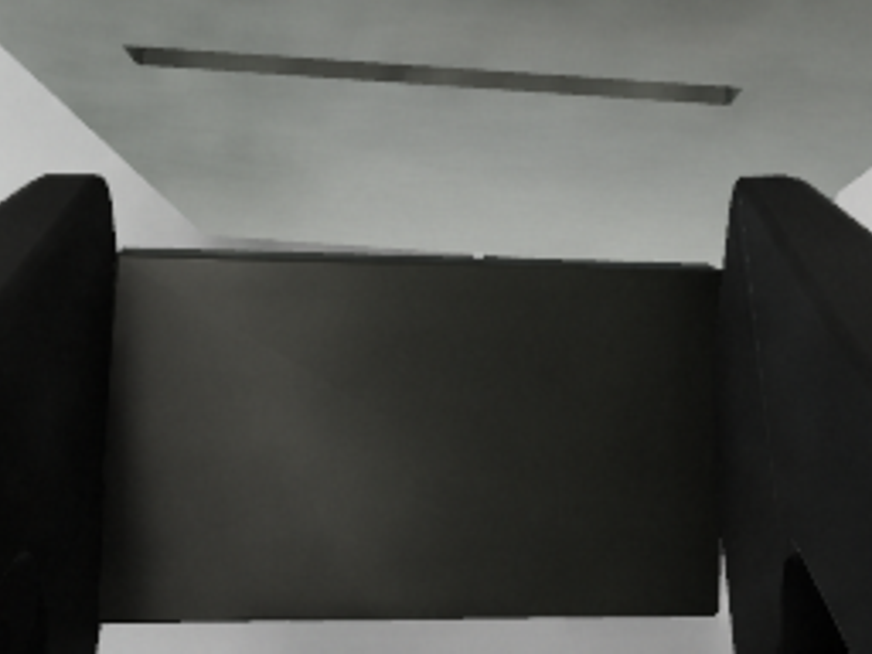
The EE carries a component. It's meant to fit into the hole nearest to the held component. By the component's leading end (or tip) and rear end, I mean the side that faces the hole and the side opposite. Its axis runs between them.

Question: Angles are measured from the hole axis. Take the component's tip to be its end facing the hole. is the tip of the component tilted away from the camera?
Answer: no

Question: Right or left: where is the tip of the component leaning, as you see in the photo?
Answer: left
